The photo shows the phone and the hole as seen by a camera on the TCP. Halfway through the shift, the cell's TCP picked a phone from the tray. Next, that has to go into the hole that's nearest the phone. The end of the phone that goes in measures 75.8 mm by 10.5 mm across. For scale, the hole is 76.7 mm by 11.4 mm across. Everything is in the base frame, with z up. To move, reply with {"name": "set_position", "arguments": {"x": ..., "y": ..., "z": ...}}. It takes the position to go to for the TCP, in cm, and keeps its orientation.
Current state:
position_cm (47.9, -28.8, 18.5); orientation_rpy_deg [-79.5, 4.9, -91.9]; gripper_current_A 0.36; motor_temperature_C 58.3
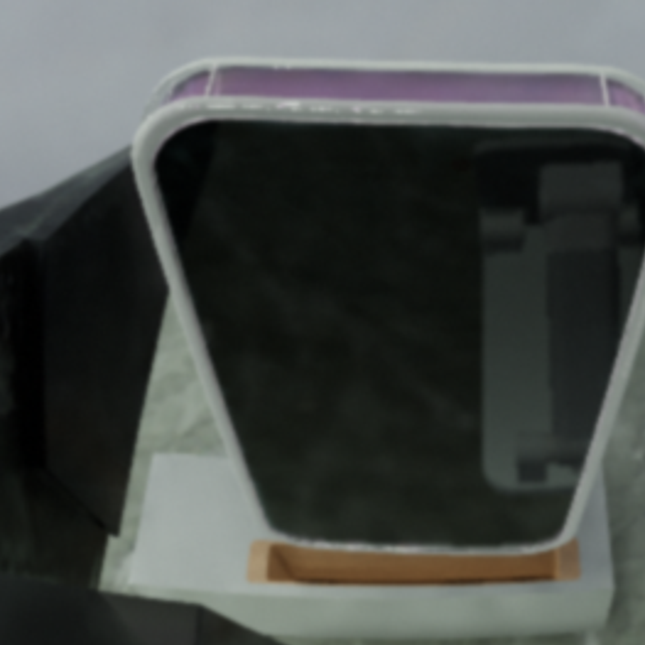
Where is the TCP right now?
(47.9, -28.8, 18.5)
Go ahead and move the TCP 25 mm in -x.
{"name": "set_position", "arguments": {"x": 45.4, "y": -28.8, "z": 18.5}}
